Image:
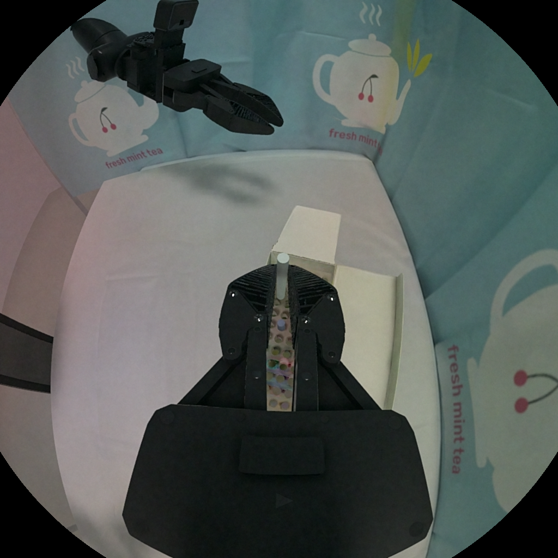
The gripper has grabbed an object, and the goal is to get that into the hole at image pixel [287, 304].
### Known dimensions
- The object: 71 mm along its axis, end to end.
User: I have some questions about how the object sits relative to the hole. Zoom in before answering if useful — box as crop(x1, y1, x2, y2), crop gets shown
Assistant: crop(230, 270, 330, 370)
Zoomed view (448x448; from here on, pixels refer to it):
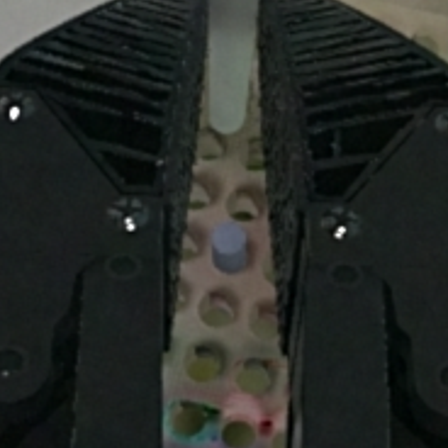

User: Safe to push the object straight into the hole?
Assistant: No. Move the object 7.0 mm right and 3.6 mm away from the camera. Then guide it straight in.

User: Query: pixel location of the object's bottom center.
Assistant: [226, 117]

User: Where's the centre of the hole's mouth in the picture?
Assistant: [255, 155]

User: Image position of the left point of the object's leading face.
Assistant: [208, 116]

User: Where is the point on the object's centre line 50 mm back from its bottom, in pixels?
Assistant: [233, 9]

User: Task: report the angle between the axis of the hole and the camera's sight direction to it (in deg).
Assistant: 20°

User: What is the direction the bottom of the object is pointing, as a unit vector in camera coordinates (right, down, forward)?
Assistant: [-0.02, 0.45, 0.89]

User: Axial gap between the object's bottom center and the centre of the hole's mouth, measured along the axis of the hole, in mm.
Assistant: 33.8 mm

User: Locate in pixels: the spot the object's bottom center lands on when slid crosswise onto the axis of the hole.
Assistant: [258, 102]

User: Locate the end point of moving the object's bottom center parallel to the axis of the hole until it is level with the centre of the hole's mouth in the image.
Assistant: [227, 168]
